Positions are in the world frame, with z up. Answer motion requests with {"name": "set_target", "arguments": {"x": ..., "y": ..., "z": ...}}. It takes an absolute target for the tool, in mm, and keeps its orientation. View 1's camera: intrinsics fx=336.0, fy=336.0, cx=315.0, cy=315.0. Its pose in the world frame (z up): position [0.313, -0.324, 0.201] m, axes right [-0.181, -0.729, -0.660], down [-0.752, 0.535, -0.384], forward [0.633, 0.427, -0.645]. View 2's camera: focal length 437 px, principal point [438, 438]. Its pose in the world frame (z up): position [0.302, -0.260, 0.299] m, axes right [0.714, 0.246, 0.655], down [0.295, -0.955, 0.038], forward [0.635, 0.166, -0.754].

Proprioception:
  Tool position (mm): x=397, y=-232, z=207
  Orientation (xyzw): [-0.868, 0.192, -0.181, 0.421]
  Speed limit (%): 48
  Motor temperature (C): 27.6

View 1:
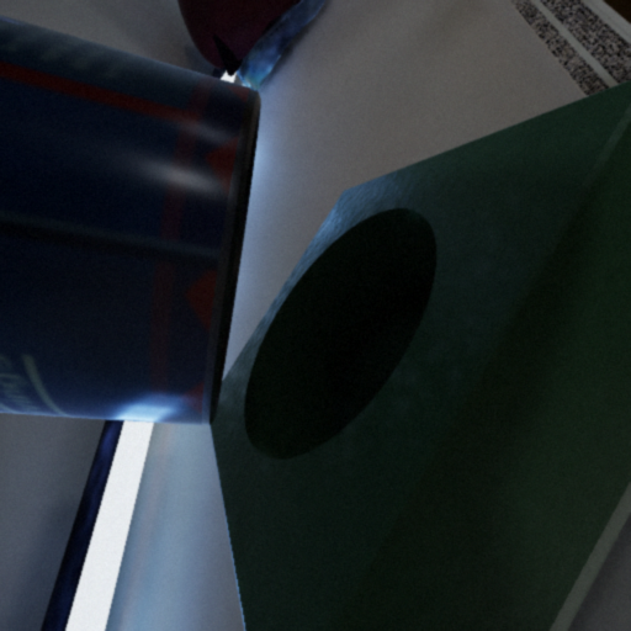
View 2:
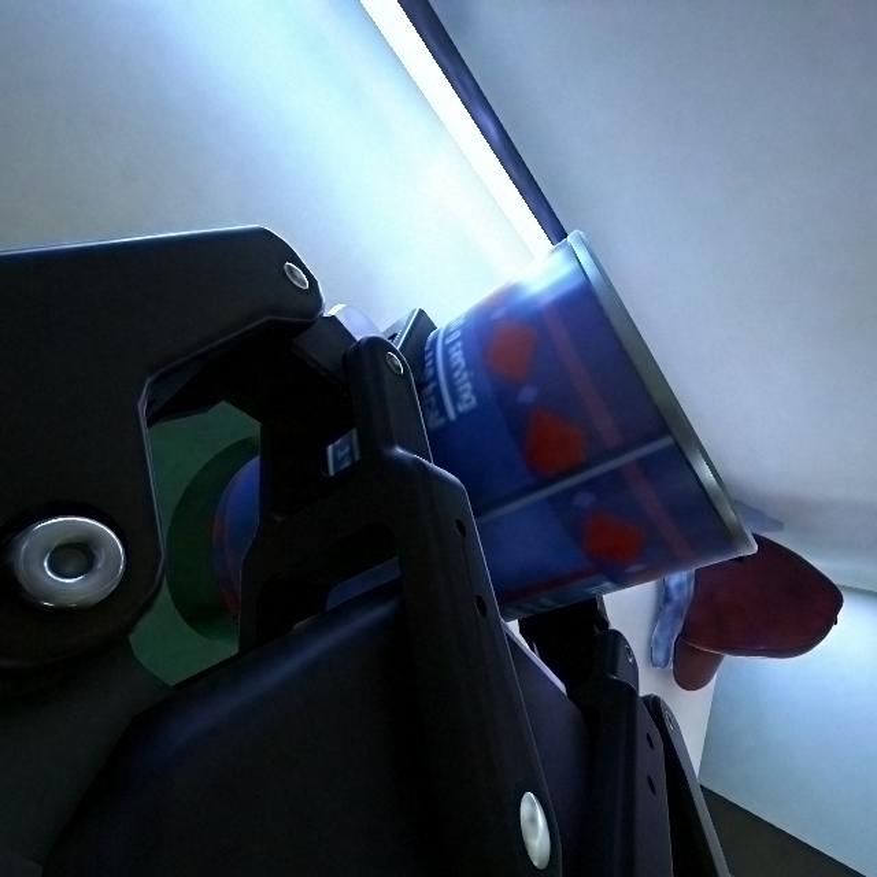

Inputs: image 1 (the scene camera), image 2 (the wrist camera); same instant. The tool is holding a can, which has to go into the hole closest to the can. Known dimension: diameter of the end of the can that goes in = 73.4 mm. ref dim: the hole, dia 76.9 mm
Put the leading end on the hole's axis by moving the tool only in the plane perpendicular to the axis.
{"name": "set_target", "arguments": {"x": 400, "y": -230, "z": 206}}
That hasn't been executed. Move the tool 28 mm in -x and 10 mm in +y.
{"name": "set_target", "arguments": {"x": 369, "y": -222, "z": 207}}
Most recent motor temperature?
27.6 C
